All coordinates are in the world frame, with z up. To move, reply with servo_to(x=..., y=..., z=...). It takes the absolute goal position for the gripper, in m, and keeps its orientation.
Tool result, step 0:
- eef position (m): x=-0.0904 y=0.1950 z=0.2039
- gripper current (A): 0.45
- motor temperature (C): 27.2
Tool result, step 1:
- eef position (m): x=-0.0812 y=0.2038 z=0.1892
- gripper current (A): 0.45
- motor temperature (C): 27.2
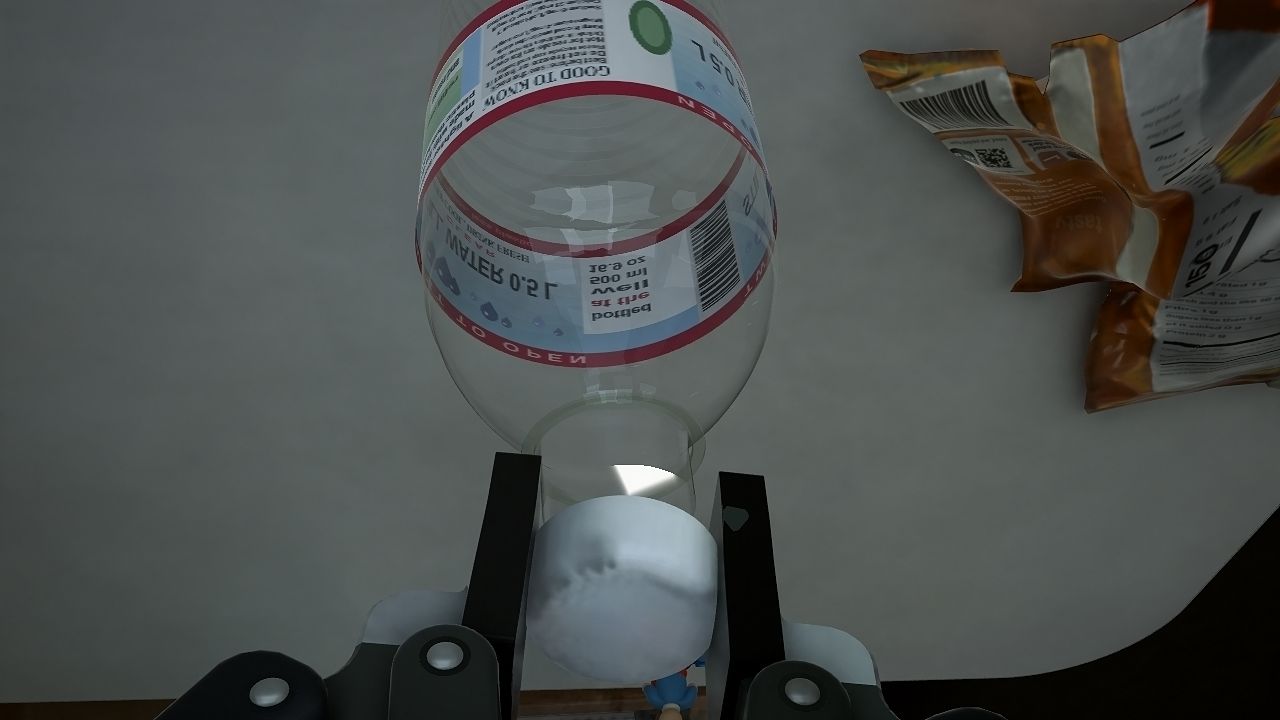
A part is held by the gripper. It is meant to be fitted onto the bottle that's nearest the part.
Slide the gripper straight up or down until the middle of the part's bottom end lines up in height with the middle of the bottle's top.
servo_to(x=-0.0812, y=0.2038, z=0.1849)
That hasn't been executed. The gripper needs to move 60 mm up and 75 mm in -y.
servo_to(x=-0.0812, y=0.1288, z=0.2492)
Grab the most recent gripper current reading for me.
0.45 A
